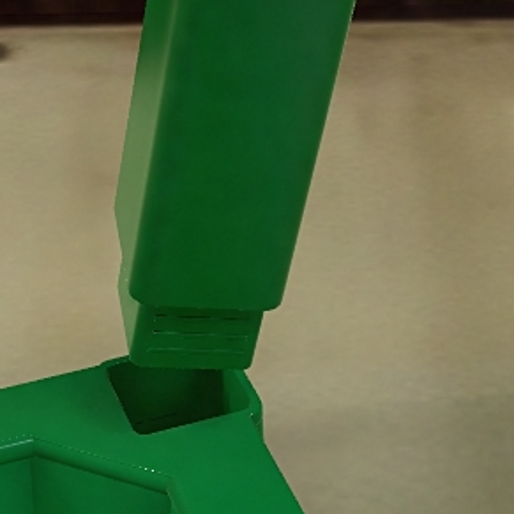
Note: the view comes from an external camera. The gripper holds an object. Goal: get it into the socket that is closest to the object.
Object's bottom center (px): (184, 329)
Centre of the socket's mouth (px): (177, 386)
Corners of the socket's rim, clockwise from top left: (103, 366), (215, 339), (254, 406), (136, 436)
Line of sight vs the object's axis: 51°
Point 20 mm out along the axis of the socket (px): (166, 261)
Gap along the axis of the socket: 13 mm
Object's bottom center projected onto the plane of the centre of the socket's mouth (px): (191, 409)
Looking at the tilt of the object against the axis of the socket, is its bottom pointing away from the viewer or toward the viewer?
Away
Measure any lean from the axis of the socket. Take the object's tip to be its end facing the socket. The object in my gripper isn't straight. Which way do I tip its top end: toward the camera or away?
Away from the camera.
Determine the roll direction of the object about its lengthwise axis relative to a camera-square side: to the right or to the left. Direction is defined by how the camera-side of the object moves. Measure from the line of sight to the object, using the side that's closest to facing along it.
Right
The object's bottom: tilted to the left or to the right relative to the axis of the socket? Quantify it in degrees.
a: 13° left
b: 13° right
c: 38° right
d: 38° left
a
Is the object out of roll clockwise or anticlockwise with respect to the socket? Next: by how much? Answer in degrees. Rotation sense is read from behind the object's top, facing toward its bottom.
10° clockwise
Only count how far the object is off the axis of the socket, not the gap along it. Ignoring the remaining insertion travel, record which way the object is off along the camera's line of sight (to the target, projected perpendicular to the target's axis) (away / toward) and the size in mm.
Toward, 5 mm
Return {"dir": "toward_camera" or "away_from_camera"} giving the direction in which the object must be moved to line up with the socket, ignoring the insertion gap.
{"dir": "away_from_camera"}
